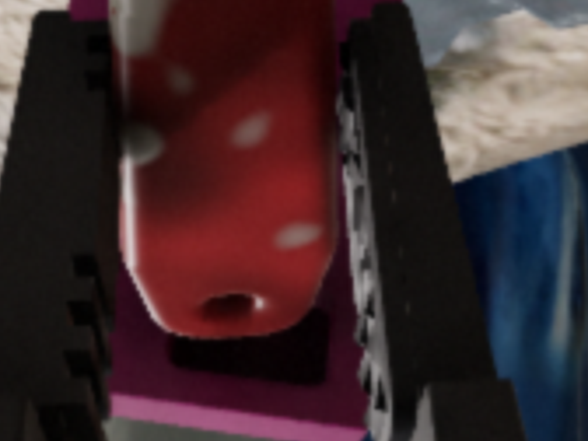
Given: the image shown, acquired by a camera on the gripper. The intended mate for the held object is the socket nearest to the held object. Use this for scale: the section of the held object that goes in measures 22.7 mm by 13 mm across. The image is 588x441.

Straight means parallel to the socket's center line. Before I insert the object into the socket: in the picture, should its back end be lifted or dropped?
Dropped

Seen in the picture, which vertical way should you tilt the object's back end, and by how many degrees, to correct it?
Down, 9°

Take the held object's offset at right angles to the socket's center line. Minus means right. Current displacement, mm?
3.0 mm

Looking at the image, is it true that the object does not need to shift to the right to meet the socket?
No

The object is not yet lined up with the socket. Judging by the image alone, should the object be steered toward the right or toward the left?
Toward the right

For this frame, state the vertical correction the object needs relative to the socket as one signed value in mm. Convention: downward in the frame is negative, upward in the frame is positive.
-3.2 mm

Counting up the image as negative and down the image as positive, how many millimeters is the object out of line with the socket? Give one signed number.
-3.2 mm

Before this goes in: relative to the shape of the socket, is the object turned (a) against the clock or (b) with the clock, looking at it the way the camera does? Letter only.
a

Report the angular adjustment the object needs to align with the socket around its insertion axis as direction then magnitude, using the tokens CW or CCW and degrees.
CW 11

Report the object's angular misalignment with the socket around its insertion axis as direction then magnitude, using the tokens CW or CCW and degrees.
CCW 11
